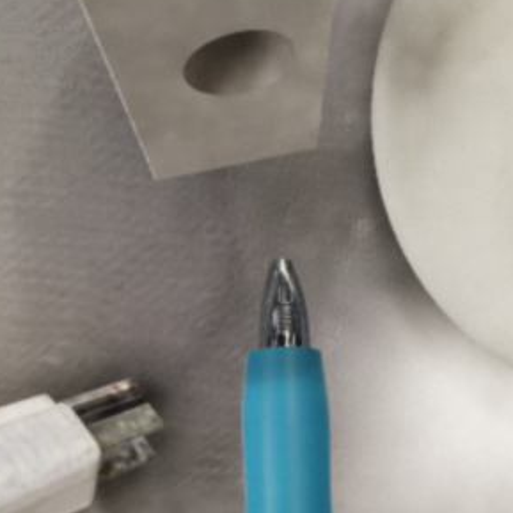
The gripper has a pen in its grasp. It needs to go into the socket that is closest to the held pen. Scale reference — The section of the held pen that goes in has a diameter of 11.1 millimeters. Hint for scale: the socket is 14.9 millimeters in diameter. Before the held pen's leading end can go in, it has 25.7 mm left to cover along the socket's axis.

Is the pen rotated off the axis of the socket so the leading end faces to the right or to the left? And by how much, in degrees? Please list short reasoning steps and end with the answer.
Leading end at (281,262)
20 mm back along its center line: (286,414)
If it were straight, that would be at (312,412)
The difference has a component of 26.2 px to the left
At about 7.92 px/mm, that's 26.2 / 7.92 = 3.3 mm
Its rear end leans asin(3.3 / 20) = 9° that way, so its leading end points to the right
Final answer: Right, 9°

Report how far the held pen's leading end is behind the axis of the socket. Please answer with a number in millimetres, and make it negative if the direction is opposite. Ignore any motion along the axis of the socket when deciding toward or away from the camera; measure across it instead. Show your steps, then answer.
Leading end at (281,262), socket at (240,64)
Gap along the axis ≈ 25.7 mm
Pushed straight in, it lands at (242,76)
Its miss has a component of 12.0 px away from the viewer
Scale that way ≈ 3.92 px/mm
Offset = 12.0 / 3.92 = 3.1 mm
Final answer: 3.1

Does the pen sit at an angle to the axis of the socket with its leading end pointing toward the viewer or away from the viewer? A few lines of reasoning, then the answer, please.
If it were straight, the pen would be seen about 75° from end-on
It's seen about 71° from end-on
Its rear end leans 75 - 71 = 4° toward the viewer, so its leading end points away from the viewer
Final answer: Away
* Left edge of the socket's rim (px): (184,78)
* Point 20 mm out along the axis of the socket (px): (271,212)
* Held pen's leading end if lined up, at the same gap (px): (280,255)
